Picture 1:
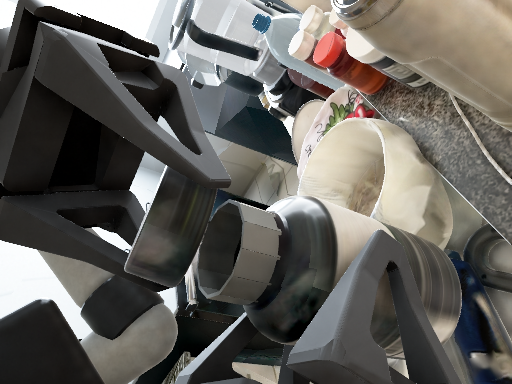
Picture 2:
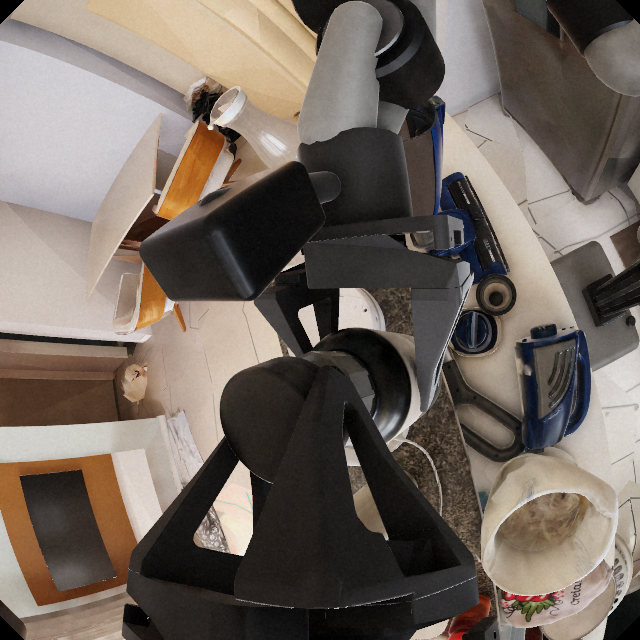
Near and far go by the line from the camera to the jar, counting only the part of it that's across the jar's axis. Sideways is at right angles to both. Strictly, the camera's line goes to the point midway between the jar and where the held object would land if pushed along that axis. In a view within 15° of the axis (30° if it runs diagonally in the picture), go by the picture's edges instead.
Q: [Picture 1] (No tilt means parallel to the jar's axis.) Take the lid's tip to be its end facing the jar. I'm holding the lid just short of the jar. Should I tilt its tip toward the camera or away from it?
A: Away from the camera.
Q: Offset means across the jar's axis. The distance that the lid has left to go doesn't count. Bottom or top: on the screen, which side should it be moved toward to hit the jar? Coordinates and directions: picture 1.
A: bottom
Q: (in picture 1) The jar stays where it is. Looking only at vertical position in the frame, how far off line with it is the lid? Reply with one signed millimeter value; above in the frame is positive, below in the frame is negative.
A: +3.8 mm
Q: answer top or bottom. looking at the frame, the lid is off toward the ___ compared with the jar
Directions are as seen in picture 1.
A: top
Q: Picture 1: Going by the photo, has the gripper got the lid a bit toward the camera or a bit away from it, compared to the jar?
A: A bit away from the camera, 1.4 mm.
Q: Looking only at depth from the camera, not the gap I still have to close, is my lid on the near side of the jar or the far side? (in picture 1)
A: It's on the far side.
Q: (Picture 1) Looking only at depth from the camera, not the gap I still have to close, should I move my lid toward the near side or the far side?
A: Toward the near side.
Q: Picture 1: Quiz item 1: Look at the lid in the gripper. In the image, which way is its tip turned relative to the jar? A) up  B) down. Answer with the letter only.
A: B
